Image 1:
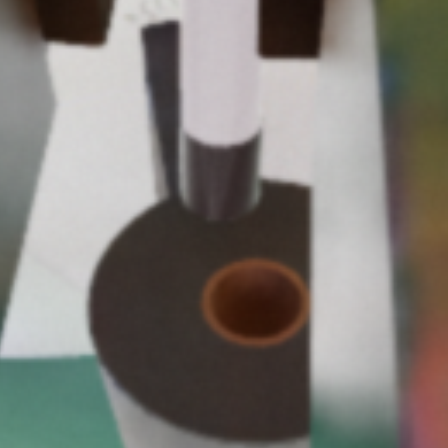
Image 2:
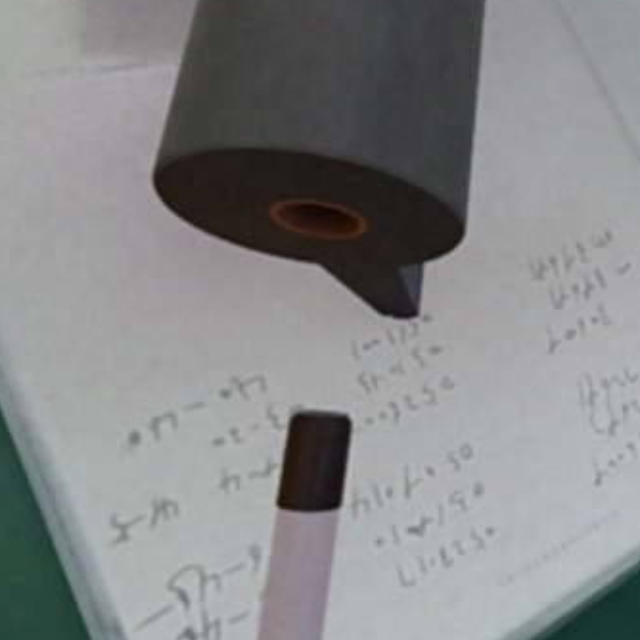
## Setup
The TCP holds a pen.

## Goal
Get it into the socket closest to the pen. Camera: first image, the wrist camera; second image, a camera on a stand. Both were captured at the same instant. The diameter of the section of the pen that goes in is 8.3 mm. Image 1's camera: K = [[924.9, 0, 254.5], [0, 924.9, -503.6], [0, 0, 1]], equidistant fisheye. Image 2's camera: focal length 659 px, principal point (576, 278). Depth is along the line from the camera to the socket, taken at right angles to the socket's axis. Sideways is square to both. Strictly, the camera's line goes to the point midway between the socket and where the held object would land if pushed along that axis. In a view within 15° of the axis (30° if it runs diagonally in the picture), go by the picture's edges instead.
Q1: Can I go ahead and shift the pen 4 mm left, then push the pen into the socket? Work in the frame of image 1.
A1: Not yet. That move goes the wrong way. Tilt the pen's back end 13° to the near side, pivoting on its leading end. Move the pen 4 mm right. Then push it straight in.
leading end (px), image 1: (220, 200)
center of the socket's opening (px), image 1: (256, 301)
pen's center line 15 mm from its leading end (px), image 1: (221, 100)
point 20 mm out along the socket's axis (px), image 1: (259, 232)
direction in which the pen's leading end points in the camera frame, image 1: [-0.03, 1.00, 0.02]
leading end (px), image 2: (322, 413)
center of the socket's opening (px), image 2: (319, 220)
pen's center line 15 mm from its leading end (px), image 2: (306, 527)
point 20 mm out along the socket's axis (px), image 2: (297, 353)
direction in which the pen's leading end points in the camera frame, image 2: [0.10, -0.99, 0.11]
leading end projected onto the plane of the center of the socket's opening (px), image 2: (350, 223)
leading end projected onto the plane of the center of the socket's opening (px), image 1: (221, 303)
